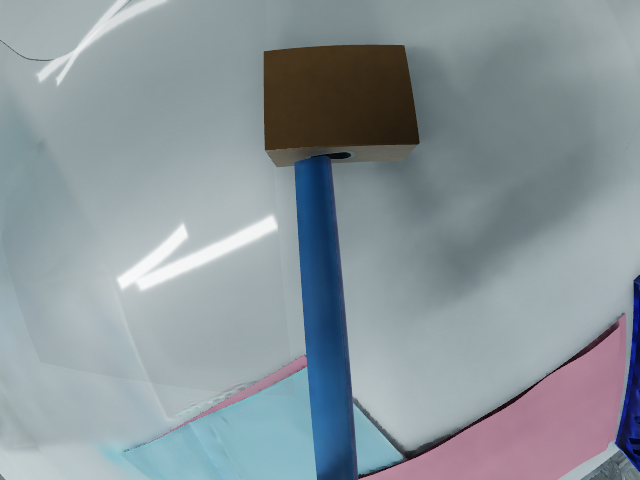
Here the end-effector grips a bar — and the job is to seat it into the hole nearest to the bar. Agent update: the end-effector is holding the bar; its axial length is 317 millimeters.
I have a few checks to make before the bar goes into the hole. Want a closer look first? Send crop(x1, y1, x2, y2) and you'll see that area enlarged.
crop(230, 130, 360, 260)
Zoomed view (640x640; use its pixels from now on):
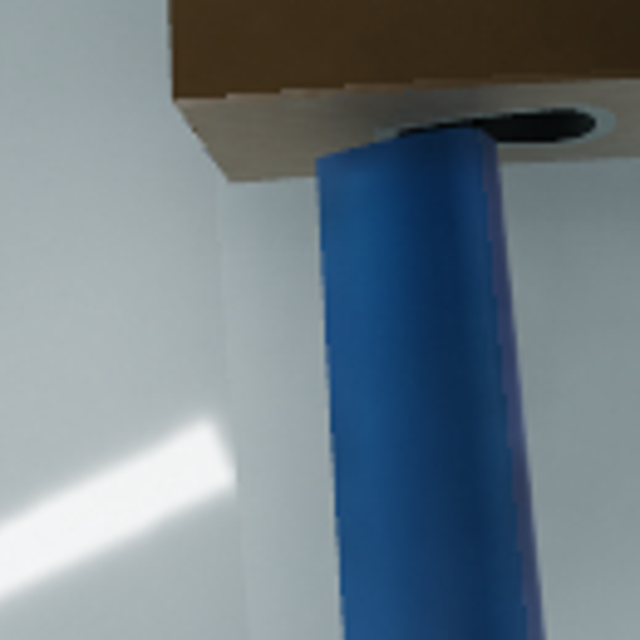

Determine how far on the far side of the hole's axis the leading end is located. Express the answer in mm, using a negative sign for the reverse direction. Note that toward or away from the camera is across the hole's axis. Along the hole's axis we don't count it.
-5.3

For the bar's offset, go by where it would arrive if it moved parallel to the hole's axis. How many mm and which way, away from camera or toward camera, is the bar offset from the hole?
5.3 mm toward the camera.

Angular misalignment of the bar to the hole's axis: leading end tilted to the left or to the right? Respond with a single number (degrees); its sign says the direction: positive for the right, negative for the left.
-1

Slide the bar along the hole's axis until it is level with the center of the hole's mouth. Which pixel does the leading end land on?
(405, 116)

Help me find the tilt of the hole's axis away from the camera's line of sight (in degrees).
75

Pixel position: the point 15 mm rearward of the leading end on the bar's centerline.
(422, 348)

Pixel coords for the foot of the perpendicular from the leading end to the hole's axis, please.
(499, 169)

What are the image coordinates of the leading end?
(407, 158)

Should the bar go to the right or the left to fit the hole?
It should go to the right.

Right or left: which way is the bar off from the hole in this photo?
It's off to the left.

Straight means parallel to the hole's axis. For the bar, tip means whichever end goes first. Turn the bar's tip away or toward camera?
toward

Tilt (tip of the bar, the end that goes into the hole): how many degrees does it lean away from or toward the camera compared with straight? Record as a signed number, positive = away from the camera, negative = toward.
15°

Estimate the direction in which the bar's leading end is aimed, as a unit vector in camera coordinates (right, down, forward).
[-0.08, -0.96, 0.27]

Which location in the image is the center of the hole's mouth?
(496, 129)

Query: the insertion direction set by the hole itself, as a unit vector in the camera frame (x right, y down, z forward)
[-0.06, -1.00, 0.00]

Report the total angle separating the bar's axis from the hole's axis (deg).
15
